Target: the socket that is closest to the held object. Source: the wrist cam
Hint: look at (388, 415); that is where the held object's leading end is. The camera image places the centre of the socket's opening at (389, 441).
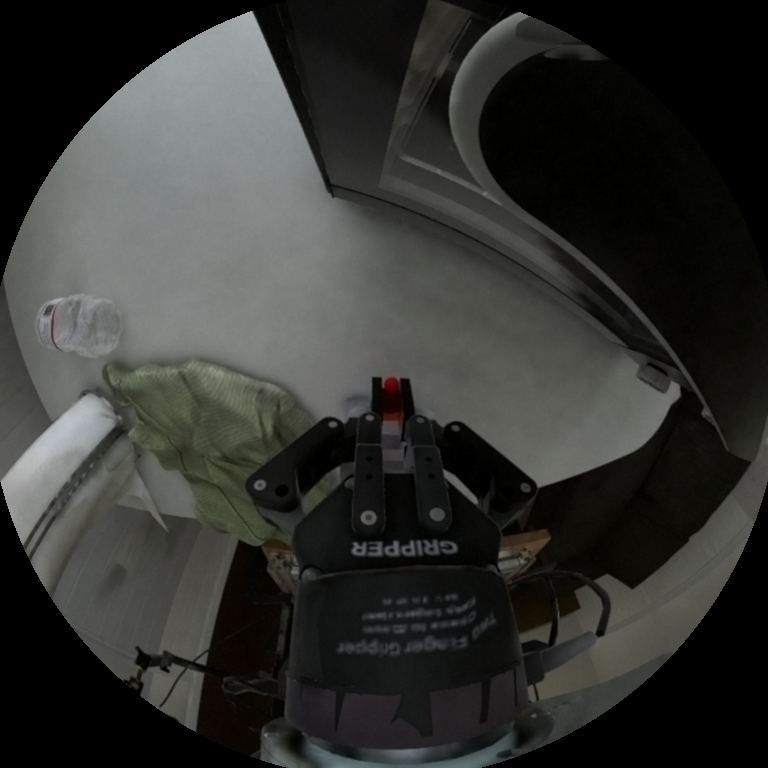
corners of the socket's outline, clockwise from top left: (375, 434), (401, 434), (404, 449), (376, 449)
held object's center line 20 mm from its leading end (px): (390, 391)
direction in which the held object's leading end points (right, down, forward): [-0.07, 0.82, 0.57]
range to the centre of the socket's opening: 20.2 cm
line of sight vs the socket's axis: 49.7°
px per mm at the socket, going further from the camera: 0.9
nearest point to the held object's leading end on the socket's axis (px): (392, 415)
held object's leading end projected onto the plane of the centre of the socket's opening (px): (385, 441)
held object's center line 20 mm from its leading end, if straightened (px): (390, 389)
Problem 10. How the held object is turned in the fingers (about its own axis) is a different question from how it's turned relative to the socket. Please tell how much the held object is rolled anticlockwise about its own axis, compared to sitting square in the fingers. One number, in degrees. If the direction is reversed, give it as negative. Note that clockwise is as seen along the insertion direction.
1.7
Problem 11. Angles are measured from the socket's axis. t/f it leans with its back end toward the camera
true
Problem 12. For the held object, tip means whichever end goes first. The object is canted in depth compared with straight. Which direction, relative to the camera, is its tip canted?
Away from the camera
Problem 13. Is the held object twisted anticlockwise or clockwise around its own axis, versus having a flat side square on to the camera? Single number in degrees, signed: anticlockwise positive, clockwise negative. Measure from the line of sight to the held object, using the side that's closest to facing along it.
7.4
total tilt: 6.8°
